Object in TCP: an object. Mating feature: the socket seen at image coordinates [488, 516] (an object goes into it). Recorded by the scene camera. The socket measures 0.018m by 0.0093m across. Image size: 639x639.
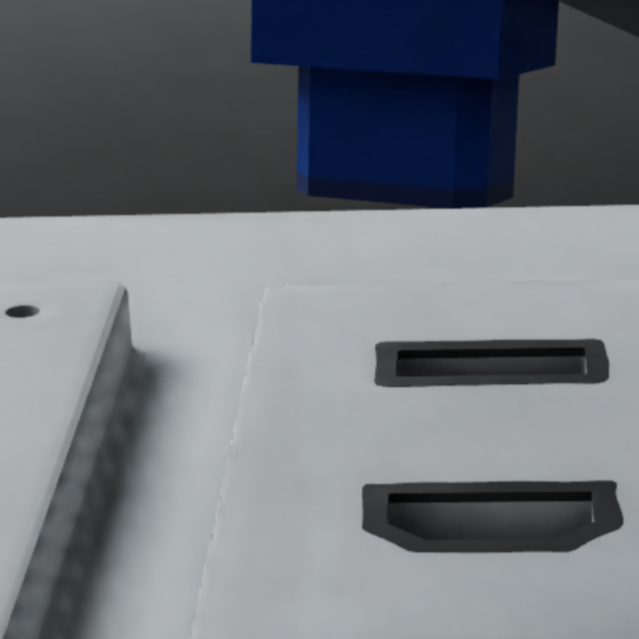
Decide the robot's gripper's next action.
Swing the object's back end 2.6 degrees left and 9.1 degrees towards the camera, pivoting on its leading end. Turn it 22.4 degrees counterclockwise, as seen from its back end. Shift the object 7.4 mm right and 7.4 mm away from the camera. Then push it straight in.
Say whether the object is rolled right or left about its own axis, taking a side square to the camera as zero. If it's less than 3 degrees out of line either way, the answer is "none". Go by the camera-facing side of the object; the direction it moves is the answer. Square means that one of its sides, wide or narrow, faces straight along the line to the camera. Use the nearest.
Left
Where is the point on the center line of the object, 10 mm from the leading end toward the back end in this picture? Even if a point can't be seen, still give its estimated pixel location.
[403, 65]
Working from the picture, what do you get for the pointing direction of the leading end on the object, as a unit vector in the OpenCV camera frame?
[-0.01, 0.92, 0.40]
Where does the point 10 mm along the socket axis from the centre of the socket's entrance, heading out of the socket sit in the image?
[489, 410]
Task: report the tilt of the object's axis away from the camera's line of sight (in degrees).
81.5 degrees
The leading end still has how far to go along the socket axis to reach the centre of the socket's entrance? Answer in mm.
31.5 mm
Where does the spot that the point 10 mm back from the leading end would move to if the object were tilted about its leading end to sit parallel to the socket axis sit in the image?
[397, 68]
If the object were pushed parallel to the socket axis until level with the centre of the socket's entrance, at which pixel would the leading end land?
[405, 553]
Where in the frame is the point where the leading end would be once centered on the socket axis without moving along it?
[490, 165]
